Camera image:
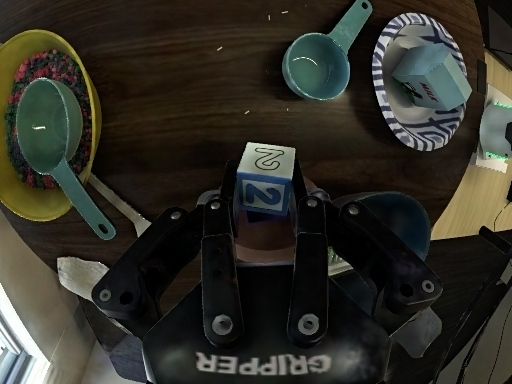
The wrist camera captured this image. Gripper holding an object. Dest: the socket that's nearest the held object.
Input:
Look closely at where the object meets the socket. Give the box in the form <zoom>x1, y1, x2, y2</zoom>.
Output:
<zoom>190, 140, 310, 260</zoom>
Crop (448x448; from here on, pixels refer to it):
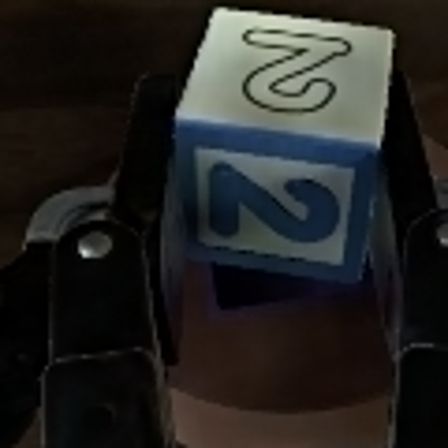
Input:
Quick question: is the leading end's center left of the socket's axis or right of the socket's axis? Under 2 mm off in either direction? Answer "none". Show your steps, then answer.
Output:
Leading end at [283, 207], socket at [291, 232]
Gap along the axis ≈ 12.0 mm
Pushed straight in, it lands at [285, 254]
Its miss has a component of 6.8 px left
Scale that way ≈ 5.36 px/mm
Offset = 6.8 / 5.36 = 1.3 mm
Answer: none
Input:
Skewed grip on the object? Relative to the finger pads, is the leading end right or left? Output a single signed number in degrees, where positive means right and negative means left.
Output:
-3
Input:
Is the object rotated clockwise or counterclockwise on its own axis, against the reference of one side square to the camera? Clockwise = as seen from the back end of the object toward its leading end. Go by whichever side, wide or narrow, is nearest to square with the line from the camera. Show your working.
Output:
Across its leading end, its midline runs from [198, 195] to [368, 219]
Square to the camera, that would run from [197, 202] to [369, 212]
So it's rolled about 6° clockwise
Answer: clockwise
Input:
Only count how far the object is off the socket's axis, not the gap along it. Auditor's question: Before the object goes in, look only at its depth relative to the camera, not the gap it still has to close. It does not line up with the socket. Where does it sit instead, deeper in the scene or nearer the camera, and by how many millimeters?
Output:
Nearer the camera, 5.6 mm
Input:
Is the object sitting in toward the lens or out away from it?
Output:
in
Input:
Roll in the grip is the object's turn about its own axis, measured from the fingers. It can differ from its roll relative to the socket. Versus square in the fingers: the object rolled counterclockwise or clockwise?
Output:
clockwise
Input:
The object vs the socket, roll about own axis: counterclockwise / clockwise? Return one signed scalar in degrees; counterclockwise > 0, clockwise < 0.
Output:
-19
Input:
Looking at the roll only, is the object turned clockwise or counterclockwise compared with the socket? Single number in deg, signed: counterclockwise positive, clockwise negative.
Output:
-19
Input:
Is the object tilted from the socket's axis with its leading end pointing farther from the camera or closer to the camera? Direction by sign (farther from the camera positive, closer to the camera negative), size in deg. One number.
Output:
1
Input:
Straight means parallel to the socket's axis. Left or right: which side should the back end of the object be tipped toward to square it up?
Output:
Left
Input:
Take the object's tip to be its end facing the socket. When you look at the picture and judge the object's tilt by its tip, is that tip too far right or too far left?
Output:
The tip is too far left.
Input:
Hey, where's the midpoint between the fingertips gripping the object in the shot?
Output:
[272, 123]
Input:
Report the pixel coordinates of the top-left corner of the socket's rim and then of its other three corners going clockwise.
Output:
[197, 186], [353, 163], [395, 283], [218, 311]
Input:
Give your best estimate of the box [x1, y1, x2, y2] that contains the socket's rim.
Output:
[197, 163, 395, 311]
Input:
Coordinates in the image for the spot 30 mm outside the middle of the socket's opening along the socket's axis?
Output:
[286, 106]
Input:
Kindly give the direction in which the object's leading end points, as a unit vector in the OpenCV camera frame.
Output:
[-0.01, 0.71, 0.70]
